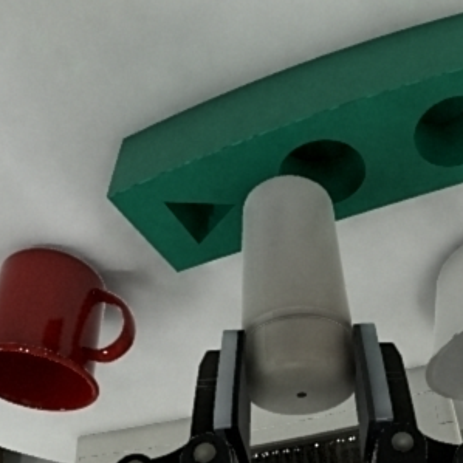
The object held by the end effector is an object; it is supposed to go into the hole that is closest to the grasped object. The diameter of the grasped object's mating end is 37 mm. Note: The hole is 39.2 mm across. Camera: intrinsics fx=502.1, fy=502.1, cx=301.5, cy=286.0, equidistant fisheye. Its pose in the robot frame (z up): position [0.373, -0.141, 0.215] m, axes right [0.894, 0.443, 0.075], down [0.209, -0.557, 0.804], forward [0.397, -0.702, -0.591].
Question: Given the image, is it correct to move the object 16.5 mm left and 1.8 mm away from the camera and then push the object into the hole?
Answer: No. That move goes the wrong way. Tilt the object's rear end 4 deg away from the camera, pivoting on its leading end. Move the object 16.5 mm right and 1.8 mm away from the camera. Then slide it straight in.
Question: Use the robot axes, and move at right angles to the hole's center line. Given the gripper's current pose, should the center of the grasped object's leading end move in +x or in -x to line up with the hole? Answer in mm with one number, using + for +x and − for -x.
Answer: 15.0
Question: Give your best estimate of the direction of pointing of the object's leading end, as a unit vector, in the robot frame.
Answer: [0.04, -0.06, -1.00]
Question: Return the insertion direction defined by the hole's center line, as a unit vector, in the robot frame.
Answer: [0.00, 0.00, -1.00]
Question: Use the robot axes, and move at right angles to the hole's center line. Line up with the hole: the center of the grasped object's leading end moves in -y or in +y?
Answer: +y
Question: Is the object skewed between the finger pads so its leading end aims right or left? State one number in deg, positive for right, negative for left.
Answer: -1
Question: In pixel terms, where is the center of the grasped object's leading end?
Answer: [287, 208]
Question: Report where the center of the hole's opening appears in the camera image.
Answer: [322, 174]
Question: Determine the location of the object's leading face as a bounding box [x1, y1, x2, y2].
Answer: [244, 173, 330, 239]
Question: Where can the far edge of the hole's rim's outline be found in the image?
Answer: [324, 205]
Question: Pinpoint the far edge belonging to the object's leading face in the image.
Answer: [292, 238]
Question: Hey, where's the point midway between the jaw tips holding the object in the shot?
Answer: [298, 348]
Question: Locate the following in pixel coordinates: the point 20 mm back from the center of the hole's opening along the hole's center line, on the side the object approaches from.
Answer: [327, 205]
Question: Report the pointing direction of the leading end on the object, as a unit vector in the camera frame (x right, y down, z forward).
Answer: [-0.06, -0.76, 0.65]
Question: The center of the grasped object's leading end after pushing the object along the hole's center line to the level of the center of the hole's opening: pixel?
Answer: [285, 176]
